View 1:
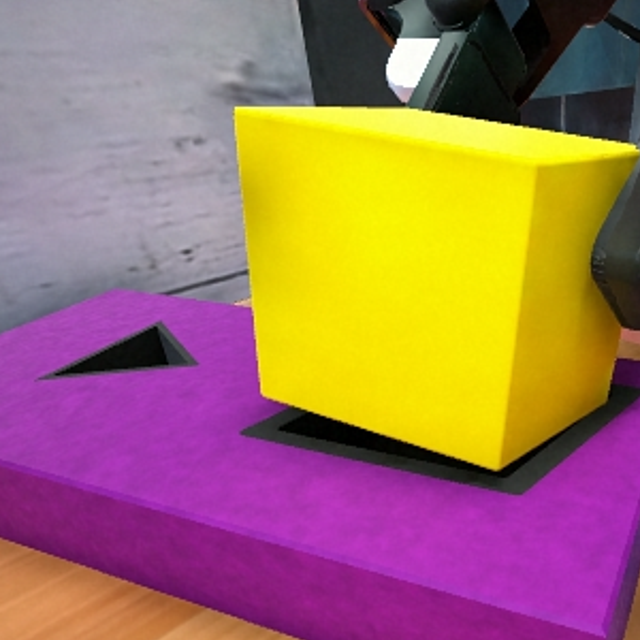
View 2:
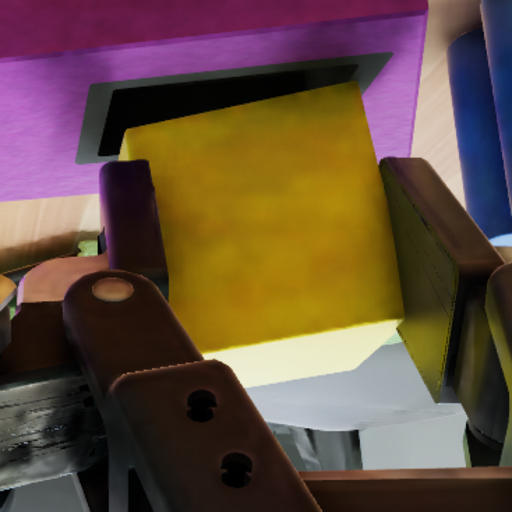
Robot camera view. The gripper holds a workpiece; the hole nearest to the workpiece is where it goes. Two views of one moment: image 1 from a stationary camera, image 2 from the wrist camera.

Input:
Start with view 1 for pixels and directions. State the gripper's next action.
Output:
Swing the workpiece's tail end 8° left, pivoting on its leading end. Move the workpiece 1.3 mm right and 3.5 mm away from the camera. Then push it straight in.
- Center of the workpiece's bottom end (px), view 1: (442, 399)
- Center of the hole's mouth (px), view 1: (450, 410)
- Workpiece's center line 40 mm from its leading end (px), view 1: (461, 132)
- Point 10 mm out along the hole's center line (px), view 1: (446, 357)
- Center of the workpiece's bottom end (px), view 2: (222, 144)
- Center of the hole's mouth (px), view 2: (215, 114)
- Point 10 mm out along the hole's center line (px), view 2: (218, 168)
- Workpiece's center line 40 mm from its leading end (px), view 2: (262, 362)
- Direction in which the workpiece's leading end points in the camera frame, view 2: [-0.12, -0.91, 0.40]
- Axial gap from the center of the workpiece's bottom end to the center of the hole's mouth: 4.2 mm
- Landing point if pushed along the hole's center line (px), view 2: (221, 122)
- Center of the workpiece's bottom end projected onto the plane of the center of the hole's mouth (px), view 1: (444, 422)
